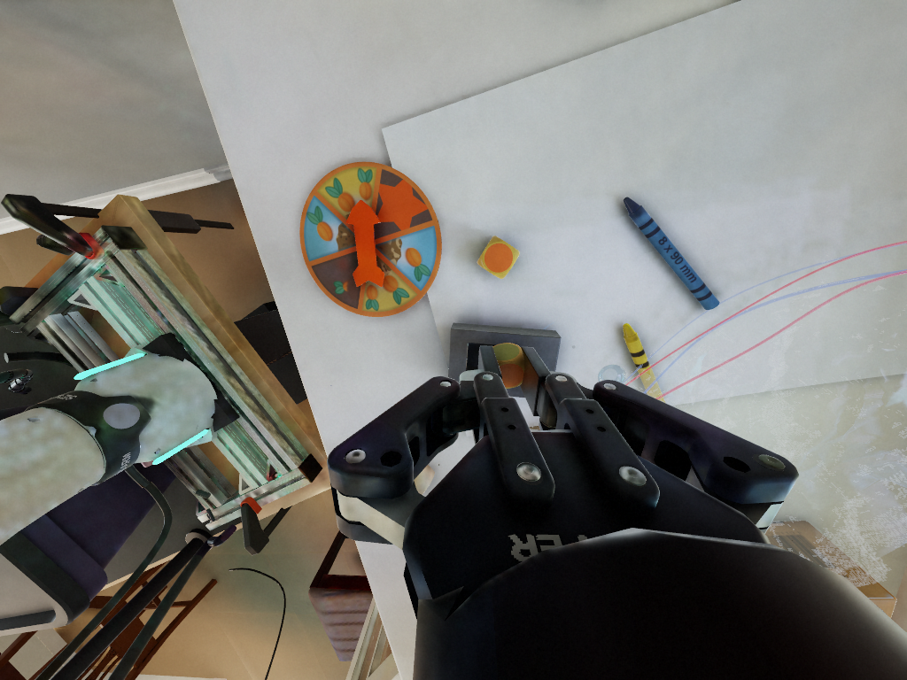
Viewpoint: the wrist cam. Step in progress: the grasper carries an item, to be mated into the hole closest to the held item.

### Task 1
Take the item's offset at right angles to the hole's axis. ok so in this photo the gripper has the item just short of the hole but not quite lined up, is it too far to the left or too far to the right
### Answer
too far to the right

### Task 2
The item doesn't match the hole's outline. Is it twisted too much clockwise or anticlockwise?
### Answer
anticlockwise

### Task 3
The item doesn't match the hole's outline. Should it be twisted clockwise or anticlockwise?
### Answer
clockwise

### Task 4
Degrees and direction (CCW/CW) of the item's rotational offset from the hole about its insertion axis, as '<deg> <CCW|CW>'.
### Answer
13 CCW

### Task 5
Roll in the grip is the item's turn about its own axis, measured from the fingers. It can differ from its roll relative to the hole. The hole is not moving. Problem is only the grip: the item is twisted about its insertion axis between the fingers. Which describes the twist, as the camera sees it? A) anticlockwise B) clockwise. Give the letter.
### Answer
A

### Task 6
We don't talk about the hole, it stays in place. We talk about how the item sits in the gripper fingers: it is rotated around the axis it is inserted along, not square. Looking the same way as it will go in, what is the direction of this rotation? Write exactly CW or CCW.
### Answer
CCW

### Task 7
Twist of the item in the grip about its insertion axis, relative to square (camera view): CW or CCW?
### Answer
CCW

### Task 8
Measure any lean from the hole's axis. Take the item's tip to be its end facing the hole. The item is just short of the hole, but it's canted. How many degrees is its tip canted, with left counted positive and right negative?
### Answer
+5°

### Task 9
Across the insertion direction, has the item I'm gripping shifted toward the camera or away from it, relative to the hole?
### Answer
It has shifted toward the camera.

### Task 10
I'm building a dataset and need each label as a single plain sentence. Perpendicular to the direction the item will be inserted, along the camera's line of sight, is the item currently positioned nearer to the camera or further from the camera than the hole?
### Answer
It is positioned nearer to the camera.

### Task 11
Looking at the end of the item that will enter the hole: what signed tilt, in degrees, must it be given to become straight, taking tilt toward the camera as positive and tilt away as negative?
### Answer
-14°
